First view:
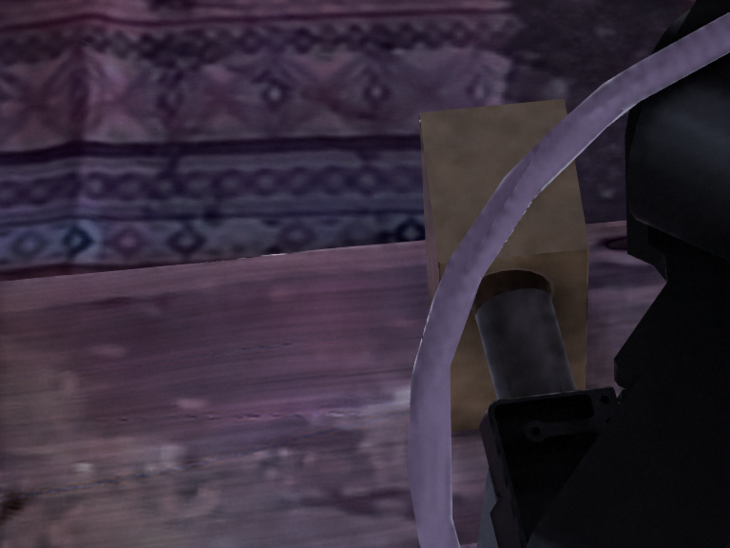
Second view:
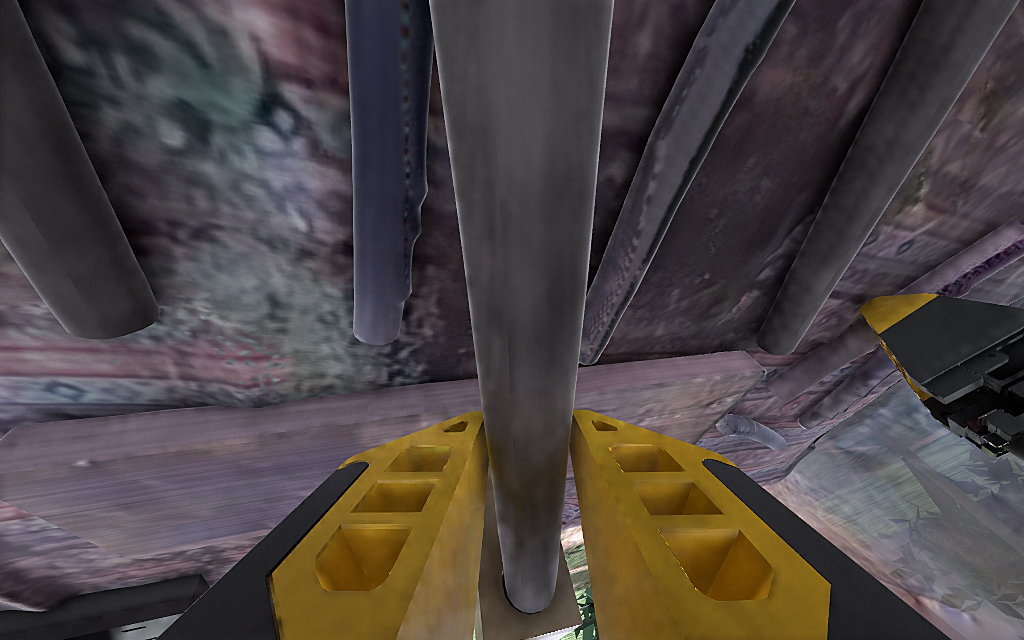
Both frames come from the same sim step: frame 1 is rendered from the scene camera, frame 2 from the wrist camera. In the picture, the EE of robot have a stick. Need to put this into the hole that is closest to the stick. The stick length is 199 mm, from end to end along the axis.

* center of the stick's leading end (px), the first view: (513, 308)
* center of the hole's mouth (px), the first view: (509, 294)
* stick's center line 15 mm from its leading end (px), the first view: (526, 352)
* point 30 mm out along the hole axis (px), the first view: (521, 378)
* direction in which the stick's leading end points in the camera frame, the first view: [-0.22, -0.85, 0.48]
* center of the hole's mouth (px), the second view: (528, 579)
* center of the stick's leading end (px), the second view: (530, 580)
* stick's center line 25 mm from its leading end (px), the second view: (529, 556)
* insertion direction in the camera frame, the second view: [-0.12, 0.77, 0.62]
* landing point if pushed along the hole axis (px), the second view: (528, 583)
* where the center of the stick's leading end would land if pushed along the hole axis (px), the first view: (510, 291)

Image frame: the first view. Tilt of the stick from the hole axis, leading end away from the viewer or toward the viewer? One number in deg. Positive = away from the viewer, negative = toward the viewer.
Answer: -8

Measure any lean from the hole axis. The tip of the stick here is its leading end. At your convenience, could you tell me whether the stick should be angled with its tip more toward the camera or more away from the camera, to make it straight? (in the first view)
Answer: Away

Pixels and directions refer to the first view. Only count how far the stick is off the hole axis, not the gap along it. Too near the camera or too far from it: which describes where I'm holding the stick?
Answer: Too near the camera.

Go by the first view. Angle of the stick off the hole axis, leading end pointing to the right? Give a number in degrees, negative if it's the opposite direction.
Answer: -7

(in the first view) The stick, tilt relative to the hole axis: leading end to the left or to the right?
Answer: left

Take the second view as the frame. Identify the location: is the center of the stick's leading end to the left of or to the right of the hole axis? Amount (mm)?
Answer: 0.2 mm left
